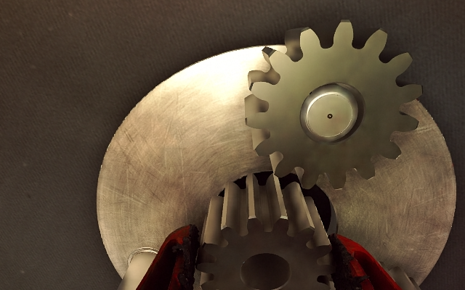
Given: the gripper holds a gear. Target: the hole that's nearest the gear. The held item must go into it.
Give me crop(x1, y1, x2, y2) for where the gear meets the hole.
crop(140, 0, 430, 290)
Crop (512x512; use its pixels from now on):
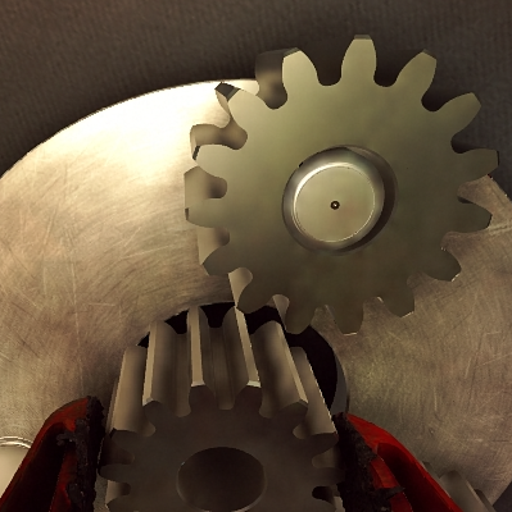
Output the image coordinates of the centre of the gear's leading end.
(213, 390)
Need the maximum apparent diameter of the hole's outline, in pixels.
230 px
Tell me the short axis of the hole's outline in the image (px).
188 px
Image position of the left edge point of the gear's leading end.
(116, 399)
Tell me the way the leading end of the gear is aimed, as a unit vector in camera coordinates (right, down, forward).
[0.03, -0.39, 0.92]
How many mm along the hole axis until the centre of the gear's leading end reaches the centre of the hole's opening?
1.2 mm
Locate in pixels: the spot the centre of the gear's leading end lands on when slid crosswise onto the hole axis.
(231, 409)
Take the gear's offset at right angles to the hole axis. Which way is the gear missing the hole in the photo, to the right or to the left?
It's missing it to the left.
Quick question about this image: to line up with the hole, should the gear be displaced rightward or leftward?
It should be displaced rightward.
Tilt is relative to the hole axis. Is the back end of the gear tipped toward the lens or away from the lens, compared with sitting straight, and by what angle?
Away from the lens, 2°
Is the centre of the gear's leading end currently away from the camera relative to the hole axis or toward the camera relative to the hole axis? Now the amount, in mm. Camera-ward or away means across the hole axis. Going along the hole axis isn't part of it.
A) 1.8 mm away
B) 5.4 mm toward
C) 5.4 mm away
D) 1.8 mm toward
B
